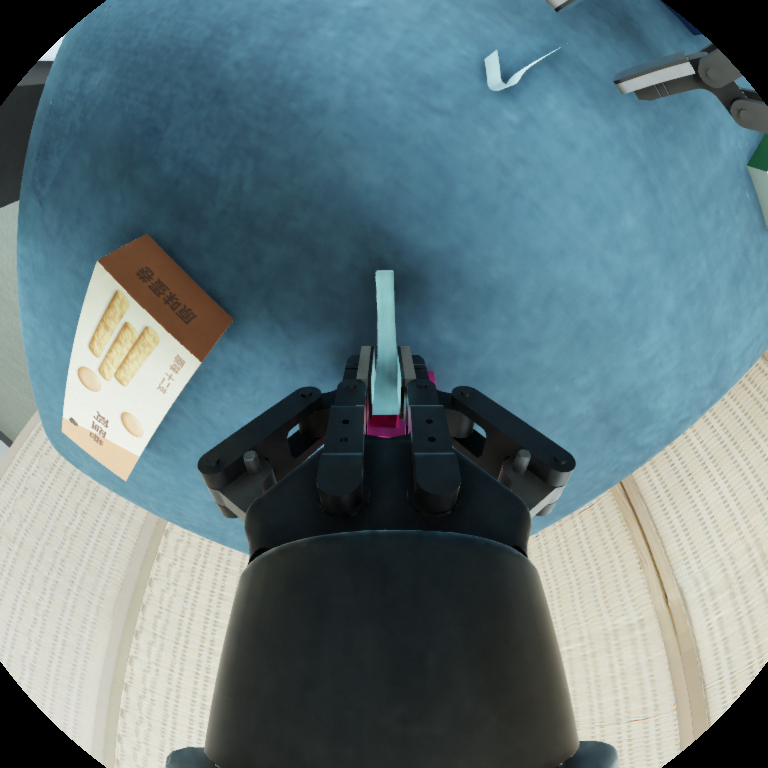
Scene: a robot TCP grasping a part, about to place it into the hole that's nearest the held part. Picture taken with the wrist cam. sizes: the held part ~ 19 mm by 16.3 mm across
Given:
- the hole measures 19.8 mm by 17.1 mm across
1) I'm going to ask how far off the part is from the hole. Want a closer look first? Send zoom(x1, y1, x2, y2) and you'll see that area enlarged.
zoom(250, 250, 470, 470)
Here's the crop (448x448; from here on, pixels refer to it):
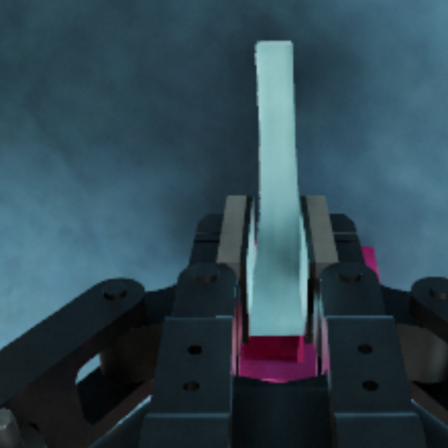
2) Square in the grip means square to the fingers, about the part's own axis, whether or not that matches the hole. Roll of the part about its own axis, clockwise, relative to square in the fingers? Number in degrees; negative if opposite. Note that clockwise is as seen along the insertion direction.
0
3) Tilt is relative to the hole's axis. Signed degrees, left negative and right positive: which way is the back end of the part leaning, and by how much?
-5°
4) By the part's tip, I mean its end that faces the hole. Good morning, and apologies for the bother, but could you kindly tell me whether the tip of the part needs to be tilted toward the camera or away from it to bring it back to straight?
Away
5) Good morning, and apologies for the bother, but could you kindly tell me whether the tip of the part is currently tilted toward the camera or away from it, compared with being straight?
Toward
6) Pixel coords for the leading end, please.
(273, 319)
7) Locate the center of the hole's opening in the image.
(273, 335)
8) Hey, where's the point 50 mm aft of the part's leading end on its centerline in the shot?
(269, 144)
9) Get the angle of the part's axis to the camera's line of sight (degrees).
63°
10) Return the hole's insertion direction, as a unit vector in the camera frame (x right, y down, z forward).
[-0.06, 0.77, 0.63]
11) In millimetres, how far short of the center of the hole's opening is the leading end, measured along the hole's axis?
4.4 mm
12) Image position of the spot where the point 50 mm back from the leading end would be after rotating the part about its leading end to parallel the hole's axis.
(286, 165)
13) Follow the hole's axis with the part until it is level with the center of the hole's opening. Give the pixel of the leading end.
(272, 330)
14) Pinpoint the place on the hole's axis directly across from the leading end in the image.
(274, 324)
